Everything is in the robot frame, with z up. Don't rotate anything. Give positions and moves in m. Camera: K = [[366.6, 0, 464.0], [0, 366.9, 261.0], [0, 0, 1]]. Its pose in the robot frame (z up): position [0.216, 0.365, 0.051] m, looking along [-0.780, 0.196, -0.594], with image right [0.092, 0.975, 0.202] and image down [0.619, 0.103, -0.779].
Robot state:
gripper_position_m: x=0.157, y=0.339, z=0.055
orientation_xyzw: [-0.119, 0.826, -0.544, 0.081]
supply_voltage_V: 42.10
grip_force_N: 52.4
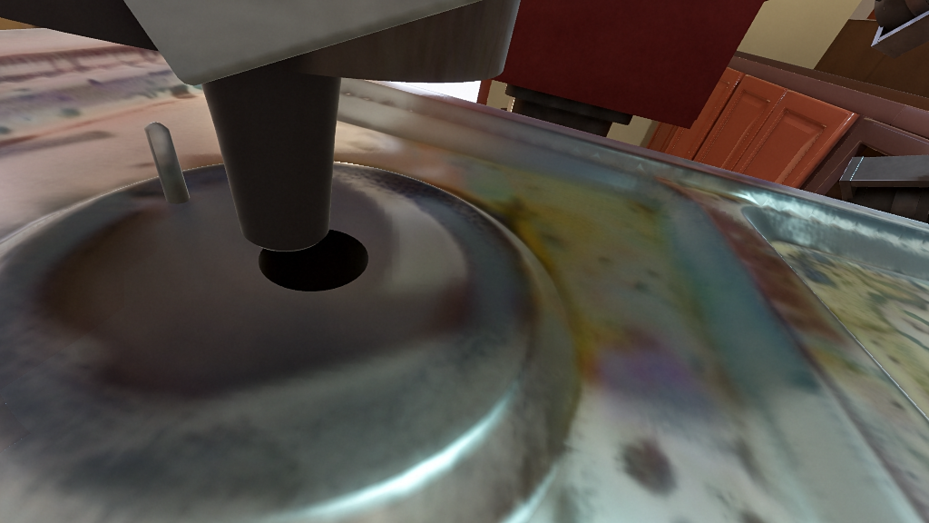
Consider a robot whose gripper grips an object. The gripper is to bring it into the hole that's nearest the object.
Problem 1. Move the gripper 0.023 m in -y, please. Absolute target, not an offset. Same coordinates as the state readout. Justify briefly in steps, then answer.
Now at x=0.157, y=0.339, z=0.055
Move by x=0.000, y=-0.023, z=0.000
x: 0.157 + 0.000 = 0.157
y: 0.339 - 0.023 = 0.316
z: 0.055 + 0.000 = 0.055
So: x=0.157, y=0.316, z=0.055
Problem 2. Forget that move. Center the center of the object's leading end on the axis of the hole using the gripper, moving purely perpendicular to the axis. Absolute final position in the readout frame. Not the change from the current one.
x=0.154, y=0.343, z=0.055
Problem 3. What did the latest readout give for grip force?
52.4 N
